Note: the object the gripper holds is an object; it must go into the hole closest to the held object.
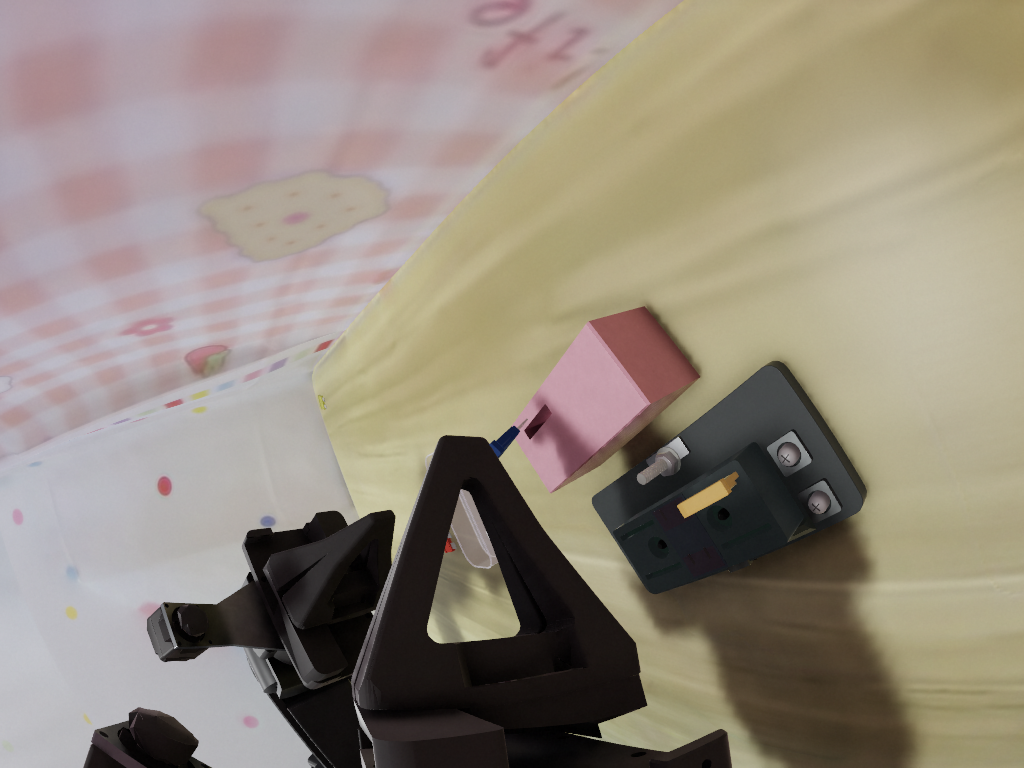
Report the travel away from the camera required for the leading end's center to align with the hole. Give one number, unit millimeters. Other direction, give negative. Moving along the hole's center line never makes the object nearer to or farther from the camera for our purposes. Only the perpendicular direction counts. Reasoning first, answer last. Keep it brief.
Leading end at [519, 428], hole at [537, 422]
Gap along the axis ≈ 8.1 mm
Pushed straight in, it lands at [537, 421]
Its miss has a component of 0.8 px towards the camera
Scale that way ≈ 1.7 px/mm
Offset = 0.8 / 1.7 = 0.5 mm
So: +0.5
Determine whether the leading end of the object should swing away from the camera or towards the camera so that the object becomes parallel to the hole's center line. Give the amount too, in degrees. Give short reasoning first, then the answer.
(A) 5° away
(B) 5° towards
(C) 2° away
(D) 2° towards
Leading end at [519, 428]
10 mm back along its center line: [501, 446]
If it were straight, that would be at [495, 438]
The difference has a component of 1.2 px towards the camera
At about 1.58 px/mm, that's 1.2 / 1.58 = 0.8 mm
Its rear end leans asin(0.8 / 10) = 5° that way, so its leading end points away from the camera
So: B
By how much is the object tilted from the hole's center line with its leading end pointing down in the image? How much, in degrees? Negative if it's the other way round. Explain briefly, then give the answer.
Leading end at [519, 428]
10 mm back along its center line: [501, 446]
If it were straight, that would be at [495, 438]
The difference has a component of 8.8 px down in the image
At about 3.1 px/mm, that's 8.8 / 3.1 = 2.8 mm
Its rear end leans asin(2.8 / 10) = 16° that way, so its leading end points up in the image
So: -16
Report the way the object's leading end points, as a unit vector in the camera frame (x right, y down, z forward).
[0.59, -0.50, 0.63]
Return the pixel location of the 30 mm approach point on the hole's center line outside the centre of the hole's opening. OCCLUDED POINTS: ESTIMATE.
[465, 453]
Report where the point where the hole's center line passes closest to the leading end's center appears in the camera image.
[519, 430]
